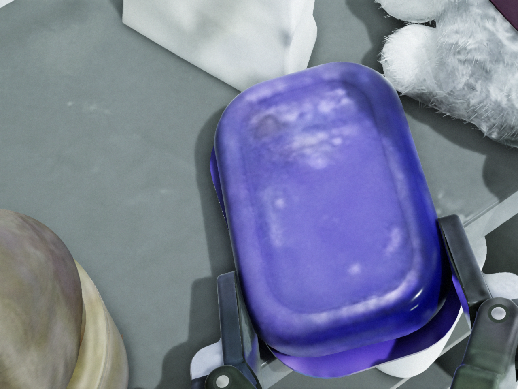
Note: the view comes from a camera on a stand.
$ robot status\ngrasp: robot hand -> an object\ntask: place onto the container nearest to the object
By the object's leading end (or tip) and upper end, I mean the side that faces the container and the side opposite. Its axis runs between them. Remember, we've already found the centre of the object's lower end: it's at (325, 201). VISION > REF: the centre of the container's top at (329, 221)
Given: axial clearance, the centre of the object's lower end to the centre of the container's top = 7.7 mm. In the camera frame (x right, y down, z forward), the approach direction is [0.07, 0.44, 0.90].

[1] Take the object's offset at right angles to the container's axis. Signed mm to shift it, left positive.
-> -1.7 mm
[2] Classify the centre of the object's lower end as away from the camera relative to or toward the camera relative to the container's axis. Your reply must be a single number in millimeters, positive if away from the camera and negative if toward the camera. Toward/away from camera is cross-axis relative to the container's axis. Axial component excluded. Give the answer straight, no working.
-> 4.3
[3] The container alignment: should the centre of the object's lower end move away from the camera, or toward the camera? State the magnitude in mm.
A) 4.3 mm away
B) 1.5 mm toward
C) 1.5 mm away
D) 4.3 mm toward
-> D
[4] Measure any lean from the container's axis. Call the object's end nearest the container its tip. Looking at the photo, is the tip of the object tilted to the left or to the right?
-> To the right.
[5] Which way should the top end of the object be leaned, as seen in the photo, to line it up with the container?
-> Right
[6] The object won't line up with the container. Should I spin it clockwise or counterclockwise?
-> Spin it 6° counterclockwise.
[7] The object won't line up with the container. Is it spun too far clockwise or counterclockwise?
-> It's spun 6° too far clockwise.
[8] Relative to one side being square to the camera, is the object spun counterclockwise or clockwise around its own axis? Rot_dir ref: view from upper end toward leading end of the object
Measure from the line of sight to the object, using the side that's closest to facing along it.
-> clockwise
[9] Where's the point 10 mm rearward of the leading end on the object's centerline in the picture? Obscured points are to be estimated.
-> (320, 189)
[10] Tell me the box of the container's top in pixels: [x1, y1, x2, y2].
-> [210, 90, 460, 375]
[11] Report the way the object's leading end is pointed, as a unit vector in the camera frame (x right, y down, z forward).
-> [0.24, 0.43, 0.87]
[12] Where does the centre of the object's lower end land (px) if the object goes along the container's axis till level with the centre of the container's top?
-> (325, 210)
